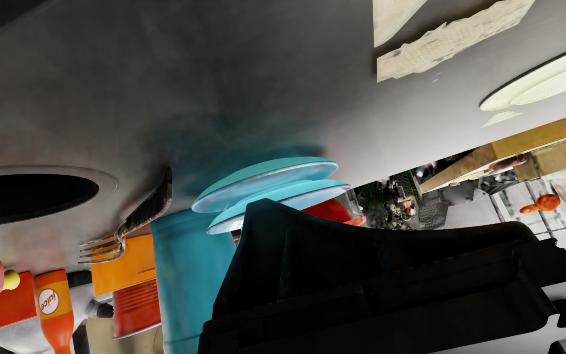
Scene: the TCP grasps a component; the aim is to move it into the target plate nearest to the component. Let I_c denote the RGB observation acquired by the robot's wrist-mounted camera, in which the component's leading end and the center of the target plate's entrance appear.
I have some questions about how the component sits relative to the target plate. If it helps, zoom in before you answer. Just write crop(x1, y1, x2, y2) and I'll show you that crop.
crop(130, 40, 440, 350)
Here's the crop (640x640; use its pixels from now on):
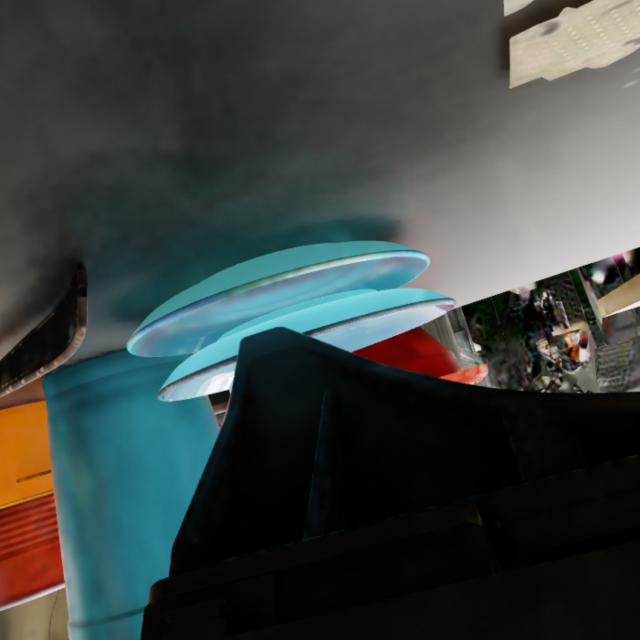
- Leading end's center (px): (297, 317)
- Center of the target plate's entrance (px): (282, 310)
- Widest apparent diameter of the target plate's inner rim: 299 px
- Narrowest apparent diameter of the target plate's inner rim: 49 px
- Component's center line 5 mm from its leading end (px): (302, 331)
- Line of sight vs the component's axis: 82°
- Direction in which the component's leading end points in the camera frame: [-0.30, -0.94, 0.18]
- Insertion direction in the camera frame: [-0.29, -0.94, 0.18]
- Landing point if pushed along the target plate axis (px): (295, 308)
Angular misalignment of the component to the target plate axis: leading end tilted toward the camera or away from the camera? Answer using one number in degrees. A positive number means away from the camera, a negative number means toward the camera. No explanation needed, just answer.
0
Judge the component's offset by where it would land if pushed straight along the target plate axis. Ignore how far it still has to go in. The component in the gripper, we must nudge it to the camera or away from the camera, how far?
To the camera, 4.7 mm.
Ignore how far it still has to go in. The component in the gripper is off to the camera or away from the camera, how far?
Away from the camera, 4.7 mm.
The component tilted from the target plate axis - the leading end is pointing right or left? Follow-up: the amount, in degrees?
Left, 1°
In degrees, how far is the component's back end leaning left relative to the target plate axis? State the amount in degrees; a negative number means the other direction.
-1
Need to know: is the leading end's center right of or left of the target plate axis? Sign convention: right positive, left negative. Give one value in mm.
4.2
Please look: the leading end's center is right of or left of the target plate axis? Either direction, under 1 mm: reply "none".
Right
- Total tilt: 1°
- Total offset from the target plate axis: 6.3 mm
